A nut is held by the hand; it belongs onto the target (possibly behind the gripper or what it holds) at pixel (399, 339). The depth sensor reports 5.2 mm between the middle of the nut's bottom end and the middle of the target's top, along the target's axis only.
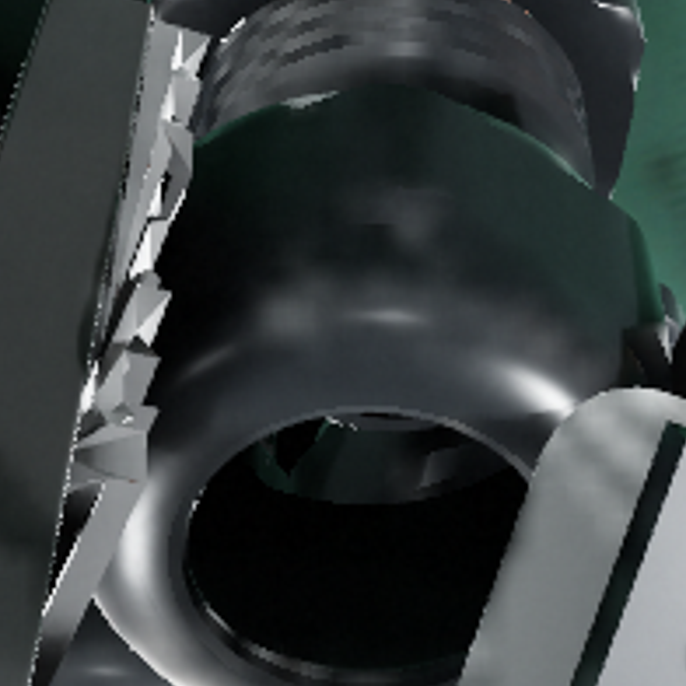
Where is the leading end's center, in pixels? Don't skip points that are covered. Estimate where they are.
(368, 319)
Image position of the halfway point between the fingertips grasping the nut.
(401, 292)
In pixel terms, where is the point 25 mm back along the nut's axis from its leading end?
(367, 548)
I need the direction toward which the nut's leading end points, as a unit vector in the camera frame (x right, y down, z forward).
[-0.03, -0.58, 0.81]
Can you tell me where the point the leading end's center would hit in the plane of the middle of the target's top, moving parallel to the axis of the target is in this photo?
(366, 270)
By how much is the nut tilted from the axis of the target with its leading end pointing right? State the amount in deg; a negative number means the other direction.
1.5
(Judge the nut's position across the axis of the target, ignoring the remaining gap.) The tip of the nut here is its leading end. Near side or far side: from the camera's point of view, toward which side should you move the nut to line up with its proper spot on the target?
Far side
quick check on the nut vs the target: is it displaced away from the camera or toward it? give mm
toward the camera, 7 mm
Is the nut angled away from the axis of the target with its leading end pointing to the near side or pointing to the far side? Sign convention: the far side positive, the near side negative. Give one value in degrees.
8.6
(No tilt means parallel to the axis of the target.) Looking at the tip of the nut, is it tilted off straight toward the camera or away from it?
Away
